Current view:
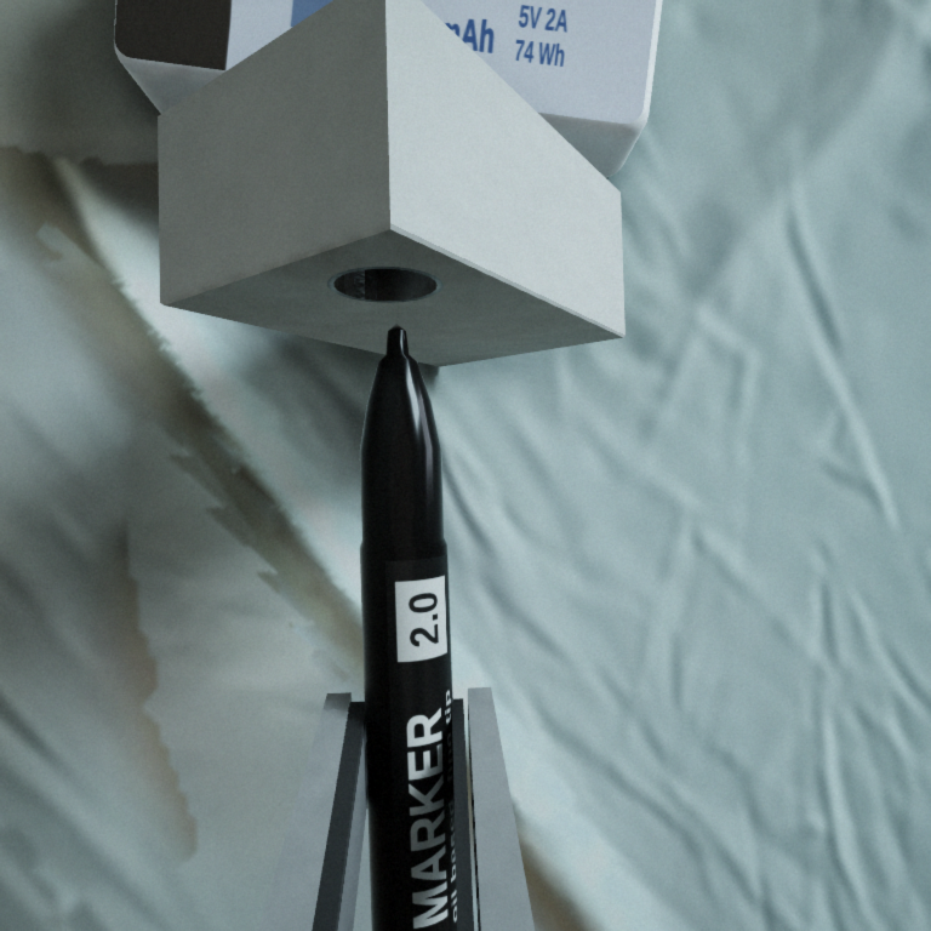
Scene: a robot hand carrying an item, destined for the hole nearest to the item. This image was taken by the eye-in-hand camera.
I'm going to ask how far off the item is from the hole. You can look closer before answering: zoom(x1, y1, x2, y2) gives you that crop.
zoom(140, 190, 640, 690)
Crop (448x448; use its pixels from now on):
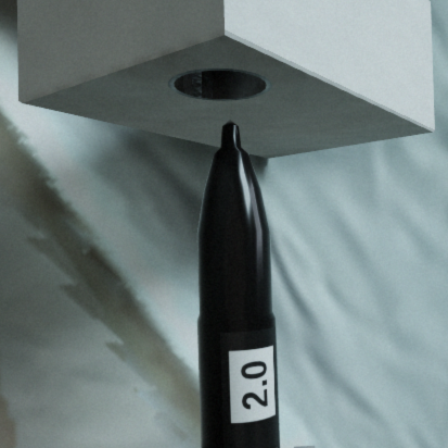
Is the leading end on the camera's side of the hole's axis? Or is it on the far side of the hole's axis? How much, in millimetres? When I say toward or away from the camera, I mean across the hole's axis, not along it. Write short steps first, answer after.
Leading end at [230, 119], hole at [220, 85]
Gap along the axis ≈ 6.3 mm
Pushed straight in, it lands at [229, 86]
Its miss has a component of 0.8 px away from the camera
Scale that way ≈ 1.63 px/mm
Offset = 0.8 / 1.63 = 0.5 mm
=> Far side, 0.5 mm
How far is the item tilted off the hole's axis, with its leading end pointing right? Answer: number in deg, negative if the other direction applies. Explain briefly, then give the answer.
Leading end at [230, 119]
50 mm back along its center line: [238, 381]
If it were straight, that would be at [235, 382]
The difference has a component of 2.7 px right
At about 5.29 px/mm, that's 2.7 / 5.29 = 0.5 mm
Its rear end leans asin(0.5 / 50) = 1° that way, so its leading end points left
=> -1
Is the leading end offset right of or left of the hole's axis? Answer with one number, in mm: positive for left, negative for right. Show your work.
Leading end at [230, 119], hole at [220, 85]
Gap along the axis ≈ 6.3 mm
Pushed straight in, it lands at [229, 86]
Its miss has a component of 8.8 px right
Scale that way ≈ 5.25 px/mm
Offset = 8.8 / 5.25 = 1.7 mm
=> -1.7
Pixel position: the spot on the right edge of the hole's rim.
[266, 86]
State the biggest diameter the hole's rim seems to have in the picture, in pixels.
93 px
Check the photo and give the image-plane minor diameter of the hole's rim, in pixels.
29 px
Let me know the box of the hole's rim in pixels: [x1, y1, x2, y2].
[173, 70, 266, 99]
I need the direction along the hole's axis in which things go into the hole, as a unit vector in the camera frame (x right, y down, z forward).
[-0.03, -1.00, 0.03]
